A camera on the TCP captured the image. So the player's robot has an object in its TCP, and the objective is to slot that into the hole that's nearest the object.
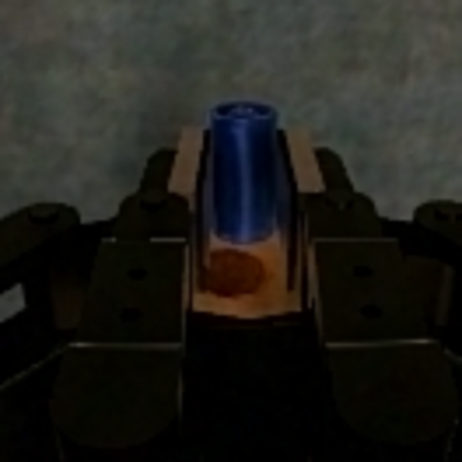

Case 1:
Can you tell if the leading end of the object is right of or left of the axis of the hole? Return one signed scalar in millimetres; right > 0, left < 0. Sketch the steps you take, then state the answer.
Leading end at (243, 231), hole at (228, 272)
Gap along the axis ≈ 15.1 mm
Pushed straight in, it lands at (240, 279)
Its miss has a component of 12.7 px right
Scale that way ≈ 3.87 px/mm
Offset = 12.7 / 3.87 = 3.3 mm
Answer: 3.3

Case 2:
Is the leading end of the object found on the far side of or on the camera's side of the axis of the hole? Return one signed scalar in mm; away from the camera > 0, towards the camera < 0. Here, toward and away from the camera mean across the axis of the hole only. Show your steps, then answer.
Leading end at (243, 231), hole at (228, 272)
Gap along the axis ≈ 15.1 mm
Pushed straight in, it lands at (240, 279)
Its miss has a component of 6.2 px towards the camera
Scale that way ≈ 2.32 px/mm
Offset = 6.2 / 2.32 = 2.7 mm
Answer: -2.7

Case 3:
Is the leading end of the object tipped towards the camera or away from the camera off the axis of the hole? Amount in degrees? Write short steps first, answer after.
Leading end at (243, 231)
30 mm back along its center line: (243, 114)
If it were straight, that would be at (251, 121)
The difference has a component of 7.2 px away from the camera
At about 1.79 px/mm, that's 7.2 / 1.79 = 4.0 mm
Its tail end leans asin(4.0 / 30) = 8° that way, so its leading end points towards the camera
Answer: 8° towards

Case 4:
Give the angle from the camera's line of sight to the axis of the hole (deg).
53
